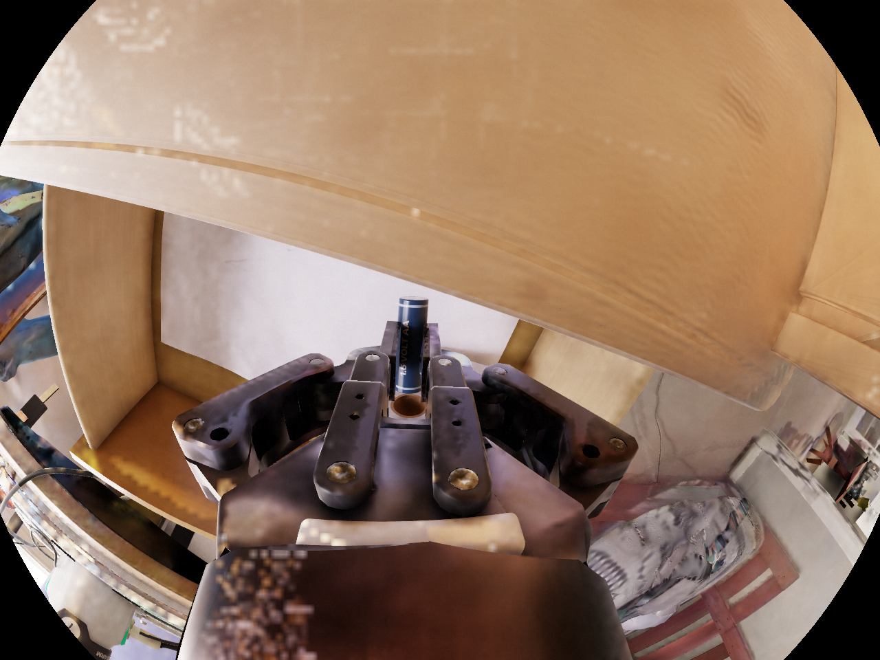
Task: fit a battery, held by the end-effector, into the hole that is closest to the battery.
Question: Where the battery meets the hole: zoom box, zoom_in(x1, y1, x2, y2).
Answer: zoom_in(310, 250, 490, 430)
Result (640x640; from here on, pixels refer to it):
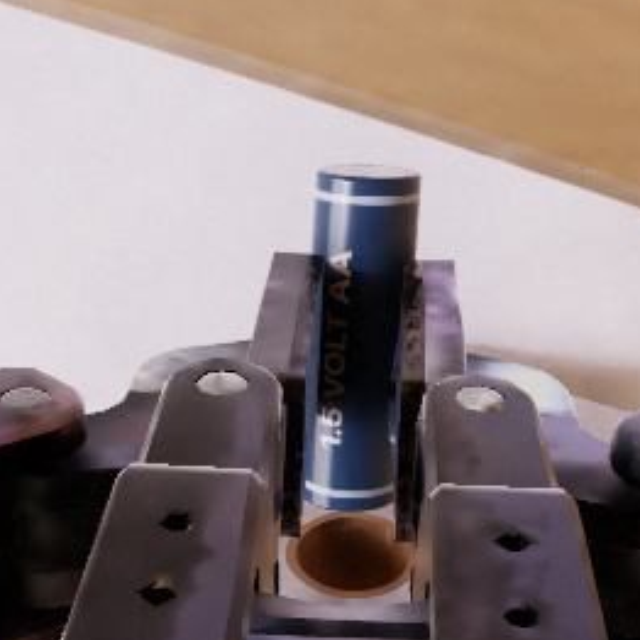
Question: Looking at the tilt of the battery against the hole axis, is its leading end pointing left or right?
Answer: Left
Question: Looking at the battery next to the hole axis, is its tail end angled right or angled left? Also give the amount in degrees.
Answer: Right, 2°
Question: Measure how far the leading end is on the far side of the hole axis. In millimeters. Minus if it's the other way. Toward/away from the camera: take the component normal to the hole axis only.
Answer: +1.9
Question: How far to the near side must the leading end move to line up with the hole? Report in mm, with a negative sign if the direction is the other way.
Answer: +1.9
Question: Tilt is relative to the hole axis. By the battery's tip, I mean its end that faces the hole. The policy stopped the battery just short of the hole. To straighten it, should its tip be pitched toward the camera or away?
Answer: Its tip should be pitched away from the camera.
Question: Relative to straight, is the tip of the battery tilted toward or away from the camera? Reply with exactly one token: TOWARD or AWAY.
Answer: TOWARD
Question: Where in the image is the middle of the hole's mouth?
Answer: [353, 552]
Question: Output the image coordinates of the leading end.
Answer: [347, 499]
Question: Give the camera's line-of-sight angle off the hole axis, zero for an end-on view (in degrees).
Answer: 52°
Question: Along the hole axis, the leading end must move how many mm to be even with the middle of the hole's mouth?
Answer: 8.3 mm
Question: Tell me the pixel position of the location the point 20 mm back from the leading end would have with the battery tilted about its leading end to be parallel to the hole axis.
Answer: [349, 379]
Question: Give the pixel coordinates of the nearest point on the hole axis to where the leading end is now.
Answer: [353, 507]
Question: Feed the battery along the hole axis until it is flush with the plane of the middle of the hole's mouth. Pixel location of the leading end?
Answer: [347, 544]
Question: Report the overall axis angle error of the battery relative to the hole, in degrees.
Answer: 11°
